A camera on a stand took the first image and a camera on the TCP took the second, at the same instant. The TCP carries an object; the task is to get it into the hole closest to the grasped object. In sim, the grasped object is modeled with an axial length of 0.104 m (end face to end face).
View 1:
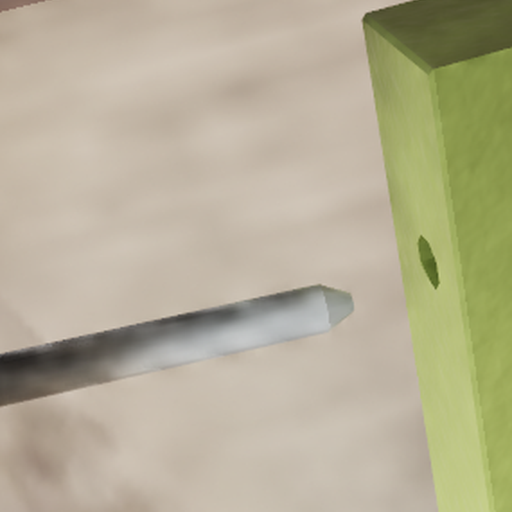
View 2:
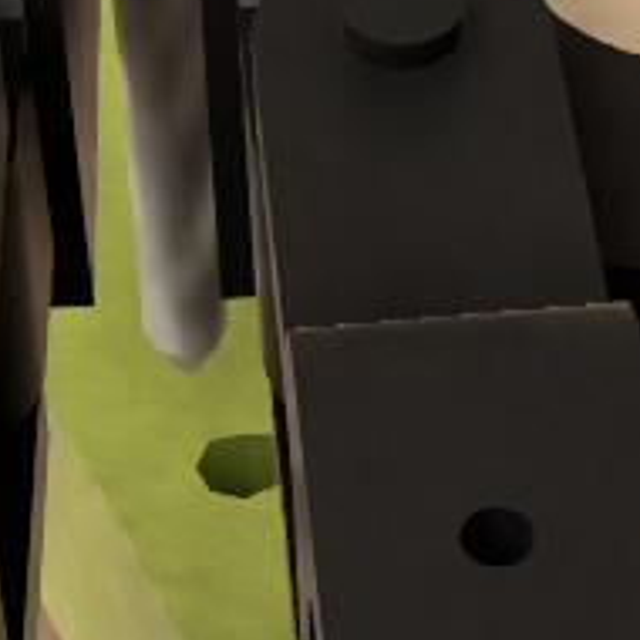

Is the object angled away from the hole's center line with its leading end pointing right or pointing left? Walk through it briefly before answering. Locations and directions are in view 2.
Leading end at (189, 362)
20 mm back along its center line: (170, 119)
If it were straight, that would be at (140, 121)
The difference has a component of 30.0 px right
At about 17.46 px/mm, that's 30.0 / 17.46 = 1.7 mm
Its rear end leans asin(1.7 / 20) = 5° that way, so its leading end points left
=> Left
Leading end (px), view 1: (352, 301)
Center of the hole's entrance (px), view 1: (428, 262)
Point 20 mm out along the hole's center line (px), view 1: (251, 314)
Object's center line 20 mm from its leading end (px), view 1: (167, 343)
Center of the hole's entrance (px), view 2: (244, 462)
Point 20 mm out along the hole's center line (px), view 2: (200, 237)
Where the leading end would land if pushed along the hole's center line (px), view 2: (210, 465)
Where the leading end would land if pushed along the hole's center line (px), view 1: (436, 277)

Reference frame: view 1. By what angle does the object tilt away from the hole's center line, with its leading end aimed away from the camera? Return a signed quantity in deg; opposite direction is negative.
-3

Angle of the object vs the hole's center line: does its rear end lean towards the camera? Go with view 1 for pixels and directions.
No
